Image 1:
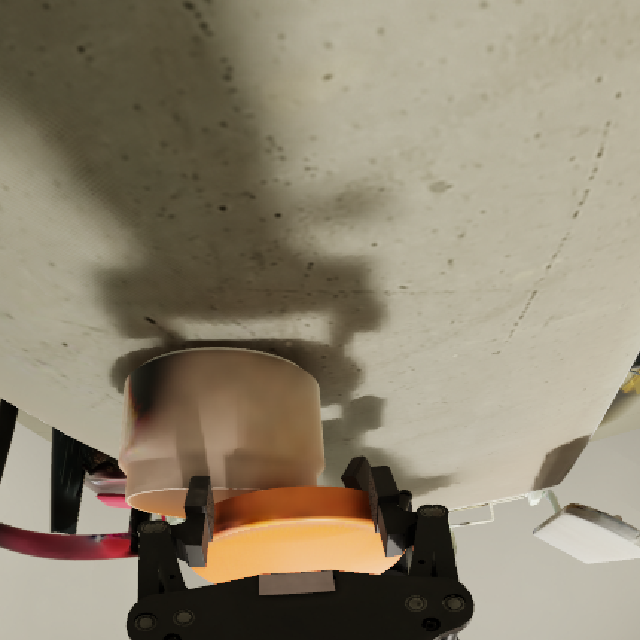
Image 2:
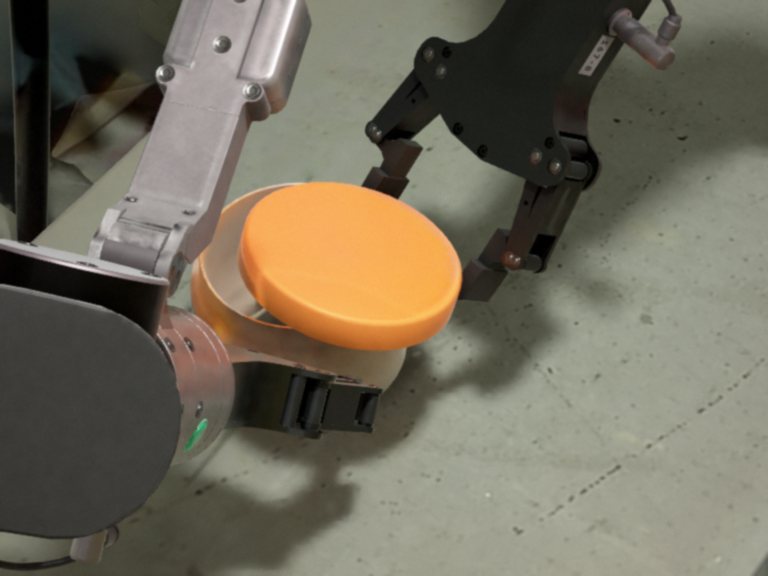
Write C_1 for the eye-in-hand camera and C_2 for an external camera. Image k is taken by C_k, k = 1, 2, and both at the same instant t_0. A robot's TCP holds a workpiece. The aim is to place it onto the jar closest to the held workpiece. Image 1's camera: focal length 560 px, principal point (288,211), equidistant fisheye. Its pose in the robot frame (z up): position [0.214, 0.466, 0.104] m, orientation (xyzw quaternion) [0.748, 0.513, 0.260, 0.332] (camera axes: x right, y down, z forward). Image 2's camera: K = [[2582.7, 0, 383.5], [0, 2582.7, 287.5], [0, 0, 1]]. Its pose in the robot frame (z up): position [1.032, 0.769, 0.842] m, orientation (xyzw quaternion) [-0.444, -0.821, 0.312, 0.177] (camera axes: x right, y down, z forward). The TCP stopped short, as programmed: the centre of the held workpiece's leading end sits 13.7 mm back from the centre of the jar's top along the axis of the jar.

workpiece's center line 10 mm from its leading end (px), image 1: (297,555)
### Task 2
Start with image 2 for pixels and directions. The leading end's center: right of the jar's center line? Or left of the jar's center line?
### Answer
right
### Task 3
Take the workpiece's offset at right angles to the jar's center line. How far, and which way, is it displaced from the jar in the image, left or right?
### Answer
19.3 mm right
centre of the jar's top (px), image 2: (299,254)
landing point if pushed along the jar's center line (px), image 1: (294,504)
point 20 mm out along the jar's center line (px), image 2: (298,221)
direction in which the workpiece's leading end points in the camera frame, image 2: [-0.25, 0.76, 0.60]
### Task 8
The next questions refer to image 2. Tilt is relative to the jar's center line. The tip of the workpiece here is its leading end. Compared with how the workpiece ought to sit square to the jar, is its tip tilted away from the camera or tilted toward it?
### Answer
Toward it
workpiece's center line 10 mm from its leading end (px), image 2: (352,256)
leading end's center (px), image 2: (346,275)
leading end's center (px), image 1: (295,534)
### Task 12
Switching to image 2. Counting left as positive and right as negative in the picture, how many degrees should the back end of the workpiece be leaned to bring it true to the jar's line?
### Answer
14°
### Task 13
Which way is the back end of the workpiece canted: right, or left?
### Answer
It's canted right.
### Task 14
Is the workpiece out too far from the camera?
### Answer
No
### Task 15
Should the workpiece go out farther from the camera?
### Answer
Yes
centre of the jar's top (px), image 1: (221,506)
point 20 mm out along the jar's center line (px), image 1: (222,551)
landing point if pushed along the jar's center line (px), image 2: (346,298)
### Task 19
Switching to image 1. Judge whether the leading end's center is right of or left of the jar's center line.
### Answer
right
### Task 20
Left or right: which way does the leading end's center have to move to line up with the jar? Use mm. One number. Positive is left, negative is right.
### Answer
31.1
